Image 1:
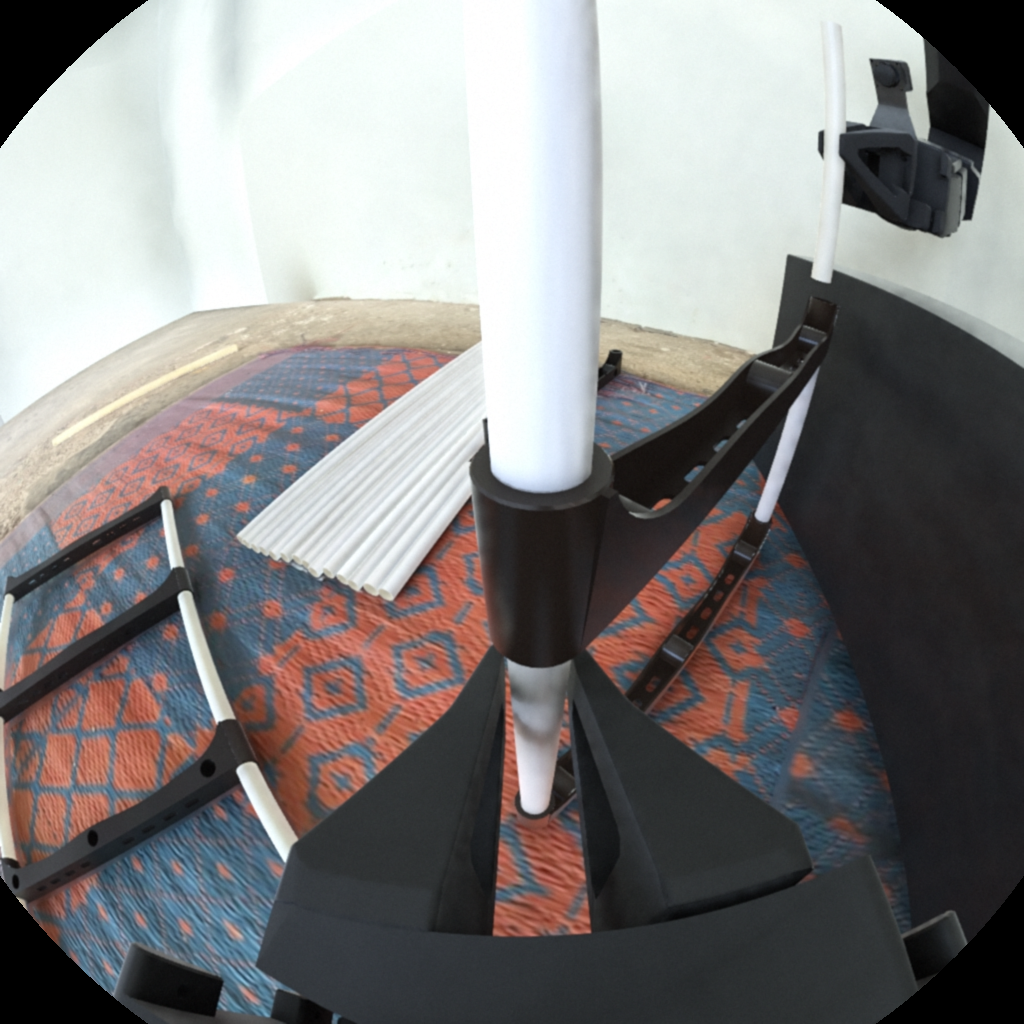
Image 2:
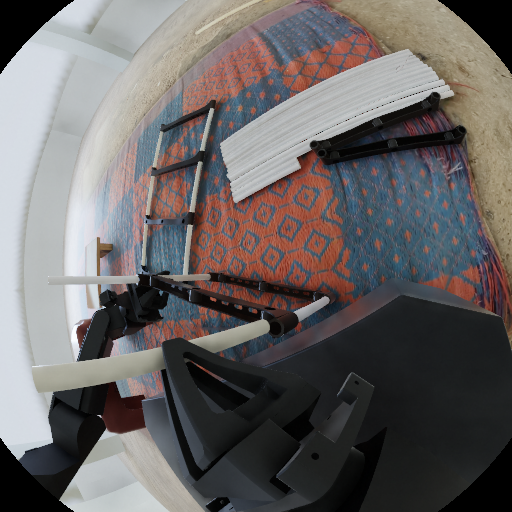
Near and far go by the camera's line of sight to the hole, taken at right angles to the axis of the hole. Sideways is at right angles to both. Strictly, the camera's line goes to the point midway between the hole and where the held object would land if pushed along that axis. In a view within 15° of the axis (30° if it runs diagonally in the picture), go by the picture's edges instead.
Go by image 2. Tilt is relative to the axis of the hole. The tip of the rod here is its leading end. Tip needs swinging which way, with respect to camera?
Away from the camera.

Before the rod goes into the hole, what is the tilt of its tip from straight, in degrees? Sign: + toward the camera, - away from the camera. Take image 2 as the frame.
+4°

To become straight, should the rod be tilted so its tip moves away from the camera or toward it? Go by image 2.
It should be tilted so its tip moves away from the camera.

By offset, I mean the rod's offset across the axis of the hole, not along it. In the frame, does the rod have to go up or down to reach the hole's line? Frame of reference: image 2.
It has to go down in the frame.

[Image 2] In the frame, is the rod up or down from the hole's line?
It's up from the line in the frame.

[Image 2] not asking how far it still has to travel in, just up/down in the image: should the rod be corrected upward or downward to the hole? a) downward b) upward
a

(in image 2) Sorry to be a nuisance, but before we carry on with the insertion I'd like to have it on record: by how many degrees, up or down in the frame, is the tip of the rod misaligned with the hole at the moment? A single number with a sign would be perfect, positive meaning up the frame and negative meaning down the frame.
-2°
